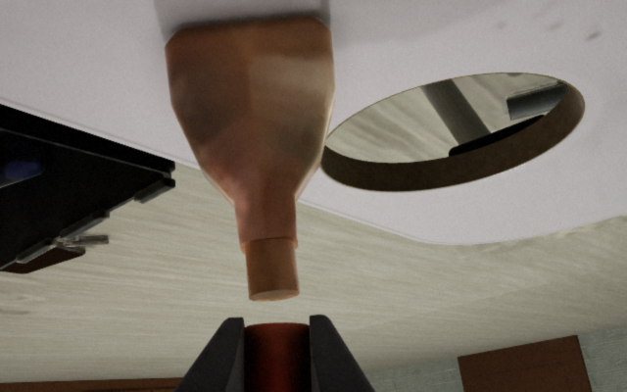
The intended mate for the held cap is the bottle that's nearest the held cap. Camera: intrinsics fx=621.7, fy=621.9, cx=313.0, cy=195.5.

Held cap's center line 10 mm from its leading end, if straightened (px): [282, 383]
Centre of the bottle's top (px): [274, 295]
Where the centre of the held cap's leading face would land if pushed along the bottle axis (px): [274, 295]

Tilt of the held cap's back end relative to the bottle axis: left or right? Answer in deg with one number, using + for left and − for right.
+5
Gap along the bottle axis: 5.4 mm

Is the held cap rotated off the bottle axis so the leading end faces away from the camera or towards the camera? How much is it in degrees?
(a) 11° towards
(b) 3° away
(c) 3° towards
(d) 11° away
c

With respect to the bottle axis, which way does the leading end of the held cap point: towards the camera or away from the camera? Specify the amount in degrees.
3° towards
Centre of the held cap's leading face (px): [277, 325]
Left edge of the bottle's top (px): [248, 298]
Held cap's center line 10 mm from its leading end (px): [278, 384]
